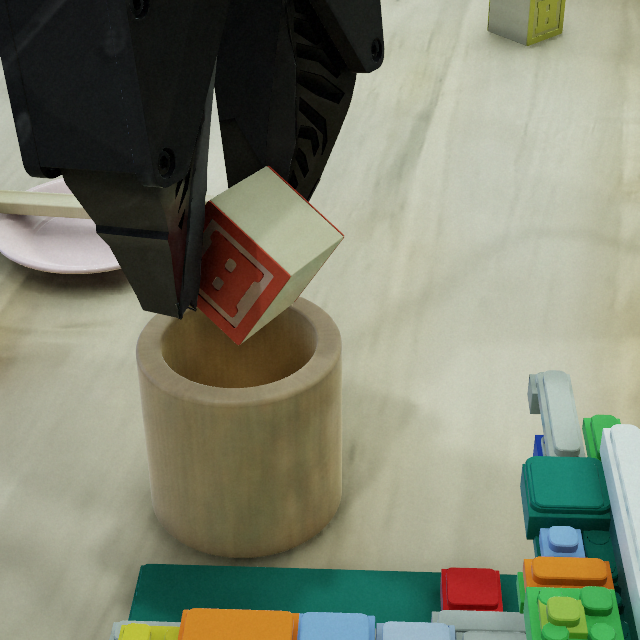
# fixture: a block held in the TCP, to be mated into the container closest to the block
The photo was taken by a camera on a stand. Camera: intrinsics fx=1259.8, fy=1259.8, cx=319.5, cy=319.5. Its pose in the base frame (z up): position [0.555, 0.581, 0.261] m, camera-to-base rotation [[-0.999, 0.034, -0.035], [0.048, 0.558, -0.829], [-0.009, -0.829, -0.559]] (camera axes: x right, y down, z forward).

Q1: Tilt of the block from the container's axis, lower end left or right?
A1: left
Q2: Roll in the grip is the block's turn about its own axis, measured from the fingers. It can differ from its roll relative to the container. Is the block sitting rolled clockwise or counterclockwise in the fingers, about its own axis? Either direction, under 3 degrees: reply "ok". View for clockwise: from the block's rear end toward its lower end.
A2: ok
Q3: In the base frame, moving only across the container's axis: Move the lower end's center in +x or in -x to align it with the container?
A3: -x
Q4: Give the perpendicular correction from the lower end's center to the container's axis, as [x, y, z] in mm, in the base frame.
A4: [-1.9, 1.2, 0.0]
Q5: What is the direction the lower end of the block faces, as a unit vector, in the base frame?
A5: [0.49, -0.19, -0.85]
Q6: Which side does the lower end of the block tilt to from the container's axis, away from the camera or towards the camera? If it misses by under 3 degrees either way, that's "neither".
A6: away
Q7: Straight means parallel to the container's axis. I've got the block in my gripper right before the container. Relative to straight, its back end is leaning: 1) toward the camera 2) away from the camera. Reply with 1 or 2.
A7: 1
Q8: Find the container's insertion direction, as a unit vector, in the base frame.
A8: [0.00, 0.00, -1.00]
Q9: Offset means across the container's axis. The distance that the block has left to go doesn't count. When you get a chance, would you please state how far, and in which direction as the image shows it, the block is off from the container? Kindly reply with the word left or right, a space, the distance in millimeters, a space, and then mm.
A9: left 2 mm
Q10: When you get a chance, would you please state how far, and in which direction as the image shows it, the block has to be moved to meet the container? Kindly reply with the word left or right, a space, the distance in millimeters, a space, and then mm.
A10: right 2 mm
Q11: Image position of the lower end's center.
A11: (229, 288)
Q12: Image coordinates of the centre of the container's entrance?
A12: (239, 339)
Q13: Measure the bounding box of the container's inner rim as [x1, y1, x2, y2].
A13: [160, 297, 317, 387]
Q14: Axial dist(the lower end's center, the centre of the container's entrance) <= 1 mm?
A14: no
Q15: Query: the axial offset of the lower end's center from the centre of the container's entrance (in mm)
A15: 17
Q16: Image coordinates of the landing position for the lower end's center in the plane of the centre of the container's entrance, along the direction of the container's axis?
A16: (232, 337)
